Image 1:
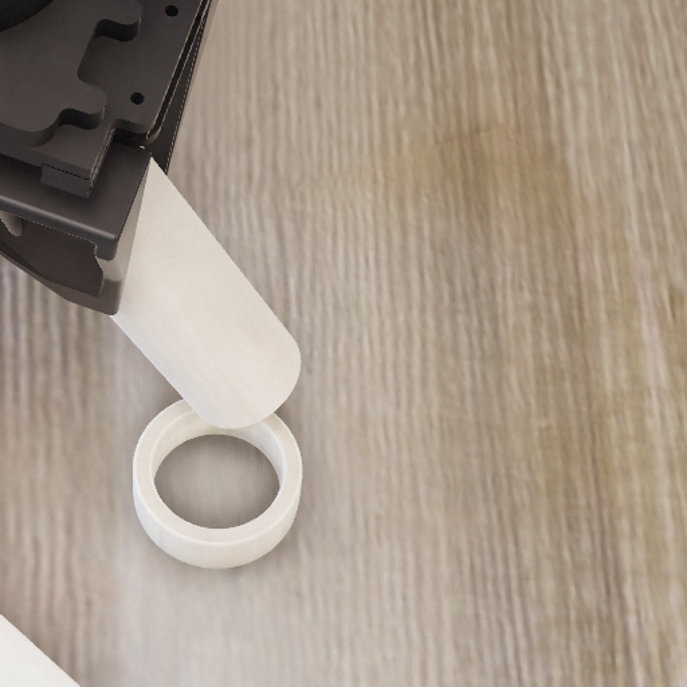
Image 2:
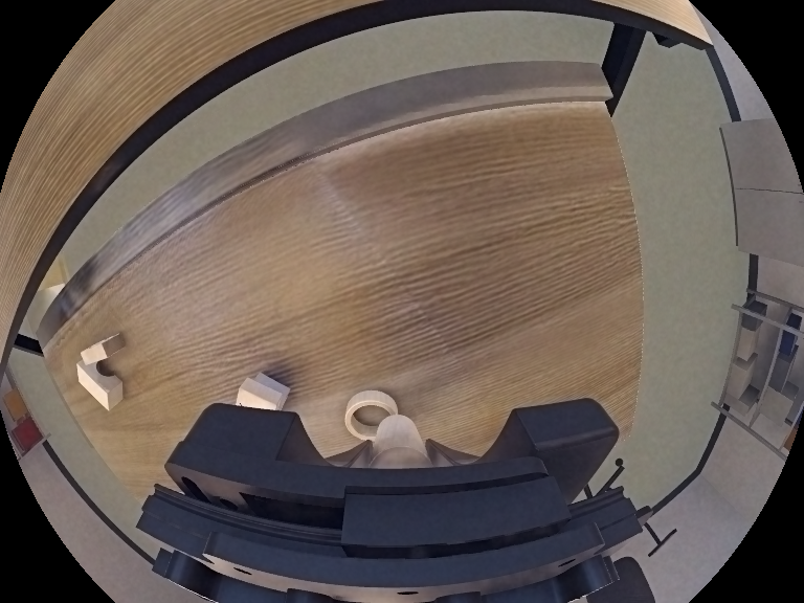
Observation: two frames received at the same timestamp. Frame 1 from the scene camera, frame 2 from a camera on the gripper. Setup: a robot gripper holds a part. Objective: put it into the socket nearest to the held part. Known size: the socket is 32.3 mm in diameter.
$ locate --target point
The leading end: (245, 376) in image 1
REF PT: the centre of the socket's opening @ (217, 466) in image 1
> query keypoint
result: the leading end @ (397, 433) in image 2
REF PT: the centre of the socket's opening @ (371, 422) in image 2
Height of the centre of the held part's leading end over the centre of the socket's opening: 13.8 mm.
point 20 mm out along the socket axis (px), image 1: (219, 430)
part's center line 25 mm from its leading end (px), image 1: (199, 321)
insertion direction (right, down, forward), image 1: [-0.08, 0.49, 0.87]
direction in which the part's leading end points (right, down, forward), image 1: [0.40, 0.53, 0.75]
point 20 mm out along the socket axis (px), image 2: (371, 438)
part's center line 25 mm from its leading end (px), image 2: (397, 441)
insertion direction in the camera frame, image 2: [-0.07, -0.26, 0.96]
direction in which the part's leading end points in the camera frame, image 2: [-0.03, 0.24, 0.97]
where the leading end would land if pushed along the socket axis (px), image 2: (396, 422)
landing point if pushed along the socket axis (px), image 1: (243, 401)
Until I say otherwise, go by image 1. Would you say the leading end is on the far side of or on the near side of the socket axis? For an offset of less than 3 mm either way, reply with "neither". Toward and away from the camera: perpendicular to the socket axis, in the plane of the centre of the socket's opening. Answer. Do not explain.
far side
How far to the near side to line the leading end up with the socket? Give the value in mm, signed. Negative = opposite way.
18.5
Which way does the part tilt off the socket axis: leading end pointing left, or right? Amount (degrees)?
28° right
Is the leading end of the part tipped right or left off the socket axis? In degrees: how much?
28° right
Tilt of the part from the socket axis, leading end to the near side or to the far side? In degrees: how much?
5° to the near side
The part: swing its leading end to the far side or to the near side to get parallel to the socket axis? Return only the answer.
far side
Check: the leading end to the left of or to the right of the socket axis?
right
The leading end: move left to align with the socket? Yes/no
yes
